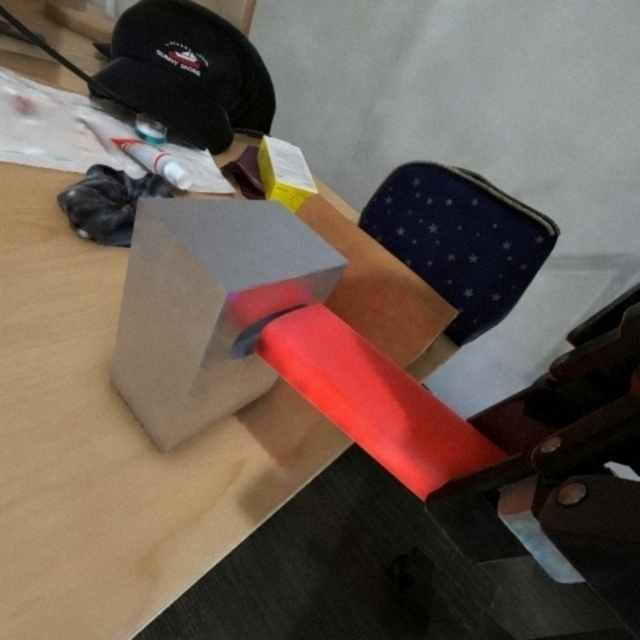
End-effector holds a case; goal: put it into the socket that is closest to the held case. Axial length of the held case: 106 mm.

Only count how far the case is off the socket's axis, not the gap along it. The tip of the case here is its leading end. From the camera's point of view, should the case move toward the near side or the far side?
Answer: Toward the near side.
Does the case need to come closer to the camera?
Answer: Yes.
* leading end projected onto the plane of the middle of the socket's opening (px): [285, 320]
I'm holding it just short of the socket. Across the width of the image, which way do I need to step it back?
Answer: To the left.
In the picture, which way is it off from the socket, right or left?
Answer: right
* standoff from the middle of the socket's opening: 4.2 mm
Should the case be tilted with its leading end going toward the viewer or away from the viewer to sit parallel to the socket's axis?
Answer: toward
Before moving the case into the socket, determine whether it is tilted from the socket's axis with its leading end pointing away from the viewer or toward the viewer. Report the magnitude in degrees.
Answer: away, 6°
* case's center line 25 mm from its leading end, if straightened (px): [332, 368]
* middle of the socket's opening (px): [273, 329]
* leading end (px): [292, 327]
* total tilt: 7°
